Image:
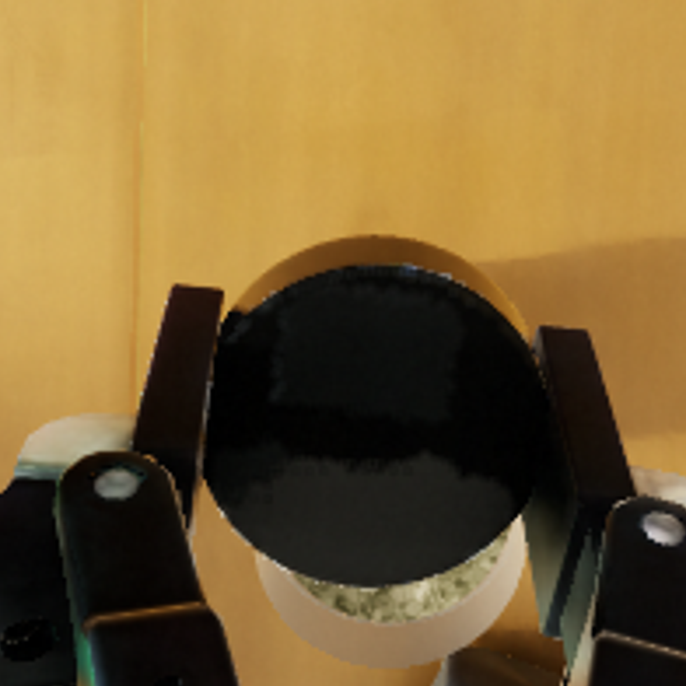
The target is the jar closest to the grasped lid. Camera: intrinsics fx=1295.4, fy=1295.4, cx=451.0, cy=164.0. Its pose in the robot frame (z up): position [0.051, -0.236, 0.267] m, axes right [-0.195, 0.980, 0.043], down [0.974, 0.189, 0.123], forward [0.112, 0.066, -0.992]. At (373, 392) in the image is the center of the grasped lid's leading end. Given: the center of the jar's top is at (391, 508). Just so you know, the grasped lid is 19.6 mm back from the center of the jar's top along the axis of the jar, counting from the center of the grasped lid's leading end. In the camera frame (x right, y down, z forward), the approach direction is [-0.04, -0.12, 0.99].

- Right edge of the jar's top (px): (512, 510)
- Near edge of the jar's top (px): (394, 390)
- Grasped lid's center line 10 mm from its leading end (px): (374, 425)
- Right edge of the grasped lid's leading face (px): (537, 392)
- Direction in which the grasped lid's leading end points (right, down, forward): [-0.08, -0.26, 0.96]
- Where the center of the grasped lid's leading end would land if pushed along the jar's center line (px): (375, 353)
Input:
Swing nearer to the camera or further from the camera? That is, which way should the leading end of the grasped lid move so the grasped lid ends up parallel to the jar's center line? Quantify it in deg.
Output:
Further, 7.9 deg
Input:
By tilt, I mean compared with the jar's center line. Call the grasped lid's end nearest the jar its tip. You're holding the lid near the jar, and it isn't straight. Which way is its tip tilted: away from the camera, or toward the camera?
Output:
toward
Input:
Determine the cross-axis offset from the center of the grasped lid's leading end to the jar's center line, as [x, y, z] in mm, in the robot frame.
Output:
[23.4, 7.0, 0.0]
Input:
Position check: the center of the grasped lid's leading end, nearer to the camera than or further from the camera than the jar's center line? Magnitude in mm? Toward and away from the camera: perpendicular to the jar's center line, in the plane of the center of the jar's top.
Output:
Nearer, 24 mm
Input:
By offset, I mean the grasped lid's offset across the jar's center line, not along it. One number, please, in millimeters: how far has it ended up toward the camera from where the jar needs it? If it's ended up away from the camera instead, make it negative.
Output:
+24 mm
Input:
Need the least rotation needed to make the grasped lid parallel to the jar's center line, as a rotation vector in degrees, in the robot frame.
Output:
[3, -7, 0]
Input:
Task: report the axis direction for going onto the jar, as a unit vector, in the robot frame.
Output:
[0.00, 0.00, -1.00]
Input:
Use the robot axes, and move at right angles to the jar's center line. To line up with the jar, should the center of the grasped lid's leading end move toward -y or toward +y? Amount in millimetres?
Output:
+y, 7 mm
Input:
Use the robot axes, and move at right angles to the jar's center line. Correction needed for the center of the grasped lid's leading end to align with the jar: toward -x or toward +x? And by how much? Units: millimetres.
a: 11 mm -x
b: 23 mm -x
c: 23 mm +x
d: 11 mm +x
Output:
c
